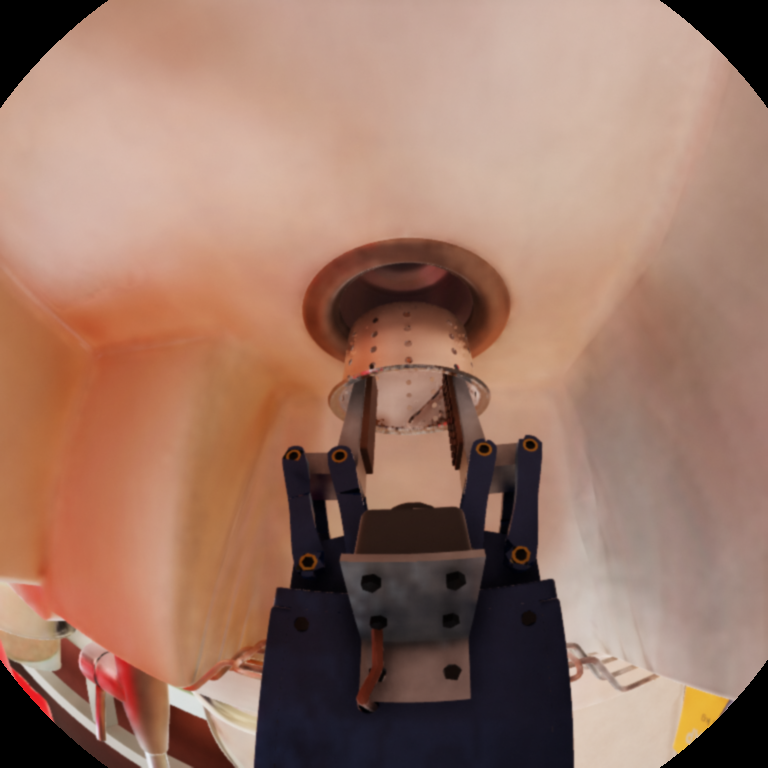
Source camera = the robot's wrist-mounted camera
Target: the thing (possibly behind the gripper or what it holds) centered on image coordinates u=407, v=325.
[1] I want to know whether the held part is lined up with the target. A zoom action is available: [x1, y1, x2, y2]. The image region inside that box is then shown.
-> [220, 130, 540, 450]
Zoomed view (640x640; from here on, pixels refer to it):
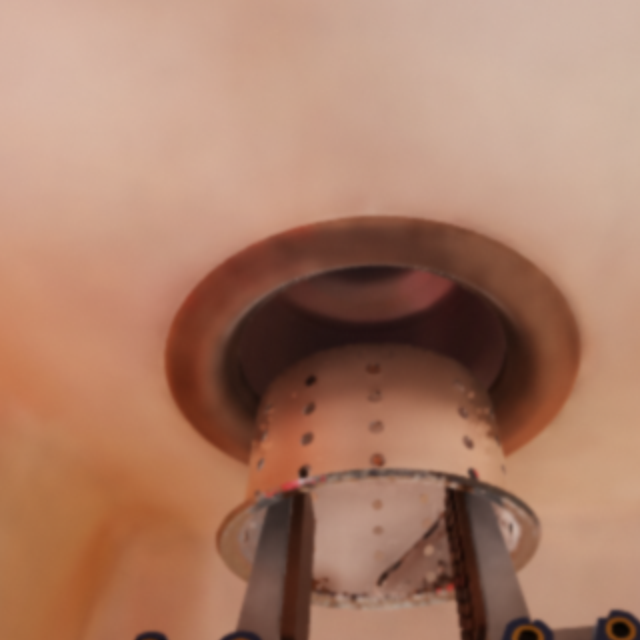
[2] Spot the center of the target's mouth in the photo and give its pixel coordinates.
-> [374, 391]
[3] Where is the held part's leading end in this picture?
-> [375, 415]
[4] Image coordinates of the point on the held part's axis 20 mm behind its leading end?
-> [377, 478]
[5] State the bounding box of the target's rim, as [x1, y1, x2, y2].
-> [206, 266, 540, 477]
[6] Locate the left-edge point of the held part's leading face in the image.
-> [261, 420]
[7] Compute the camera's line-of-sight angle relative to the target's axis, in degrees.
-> 52
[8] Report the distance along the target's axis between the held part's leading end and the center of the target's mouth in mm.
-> 3.8 mm
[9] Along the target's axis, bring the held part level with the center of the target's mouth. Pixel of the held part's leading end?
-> [374, 404]
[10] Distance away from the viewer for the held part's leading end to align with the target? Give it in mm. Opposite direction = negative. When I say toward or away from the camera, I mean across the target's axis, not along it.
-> -5.8
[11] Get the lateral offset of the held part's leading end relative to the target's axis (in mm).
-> 5.8
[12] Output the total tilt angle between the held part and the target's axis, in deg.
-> 0
